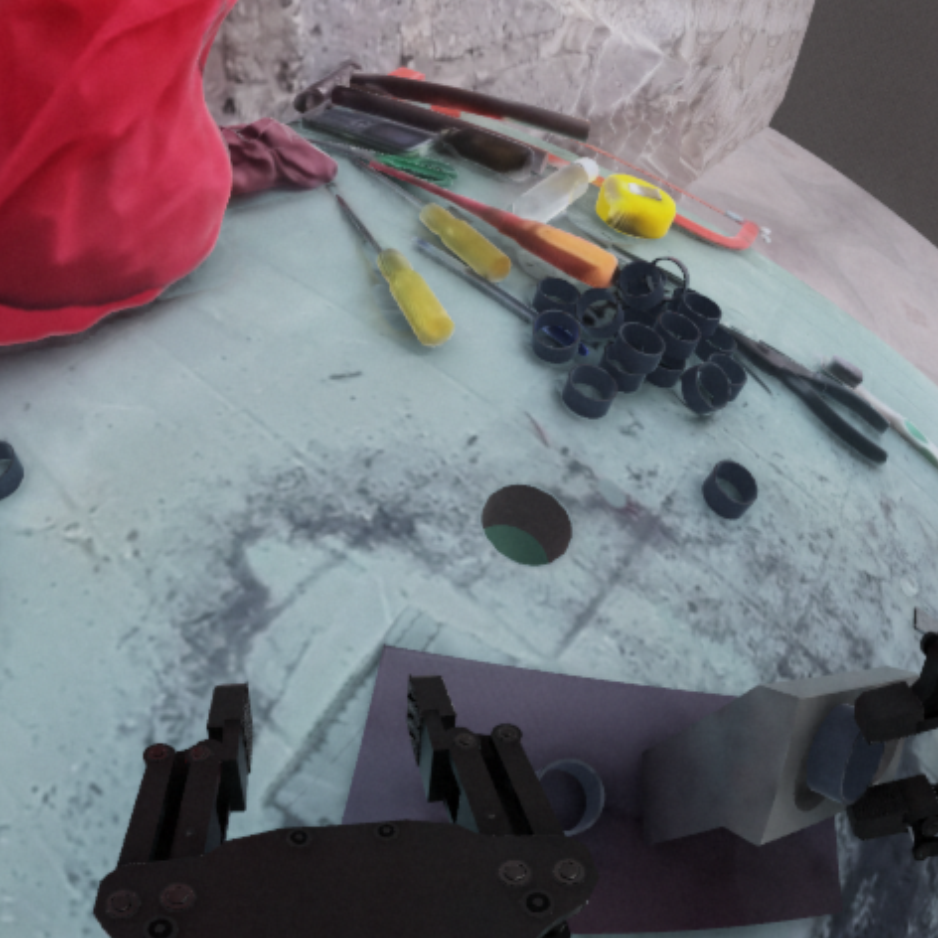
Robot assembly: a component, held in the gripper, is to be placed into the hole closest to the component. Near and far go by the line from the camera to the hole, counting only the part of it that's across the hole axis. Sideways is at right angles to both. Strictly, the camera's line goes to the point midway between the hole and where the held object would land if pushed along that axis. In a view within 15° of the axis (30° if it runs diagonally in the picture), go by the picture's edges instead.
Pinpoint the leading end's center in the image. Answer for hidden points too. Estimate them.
x=831, y=747
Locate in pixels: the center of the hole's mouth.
x=822, y=764
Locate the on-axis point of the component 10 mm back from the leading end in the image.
x=854, y=756
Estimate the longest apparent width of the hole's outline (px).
102
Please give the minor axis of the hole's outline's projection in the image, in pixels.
40
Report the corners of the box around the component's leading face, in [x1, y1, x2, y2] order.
[805, 703, 853, 790]
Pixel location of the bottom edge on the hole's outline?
x=802, y=811
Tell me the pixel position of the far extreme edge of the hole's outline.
x=840, y=771
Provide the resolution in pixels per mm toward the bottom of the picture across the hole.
3.1
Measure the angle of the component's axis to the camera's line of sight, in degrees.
64
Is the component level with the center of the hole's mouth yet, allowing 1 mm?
Yes
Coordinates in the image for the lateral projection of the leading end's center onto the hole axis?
x=823, y=765
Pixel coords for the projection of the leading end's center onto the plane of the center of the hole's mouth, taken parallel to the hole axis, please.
x=830, y=747
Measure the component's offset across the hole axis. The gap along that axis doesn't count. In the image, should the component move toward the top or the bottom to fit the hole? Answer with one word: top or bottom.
bottom
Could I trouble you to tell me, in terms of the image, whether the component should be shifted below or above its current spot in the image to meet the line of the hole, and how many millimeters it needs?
Below, 6 mm
